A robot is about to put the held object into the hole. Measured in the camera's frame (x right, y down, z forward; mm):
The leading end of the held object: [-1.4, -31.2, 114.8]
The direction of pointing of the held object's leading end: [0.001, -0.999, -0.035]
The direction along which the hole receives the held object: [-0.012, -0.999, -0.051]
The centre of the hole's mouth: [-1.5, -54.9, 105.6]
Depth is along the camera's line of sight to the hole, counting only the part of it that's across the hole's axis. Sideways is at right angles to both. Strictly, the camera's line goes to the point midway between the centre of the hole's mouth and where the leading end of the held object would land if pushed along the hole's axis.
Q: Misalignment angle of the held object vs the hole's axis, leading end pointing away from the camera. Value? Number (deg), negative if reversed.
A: 1
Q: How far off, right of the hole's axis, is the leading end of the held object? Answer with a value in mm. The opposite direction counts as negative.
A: -0.1
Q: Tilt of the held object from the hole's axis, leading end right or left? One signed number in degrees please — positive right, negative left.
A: 1
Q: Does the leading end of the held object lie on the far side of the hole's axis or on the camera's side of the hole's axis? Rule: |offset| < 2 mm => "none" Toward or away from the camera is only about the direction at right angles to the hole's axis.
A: Far side
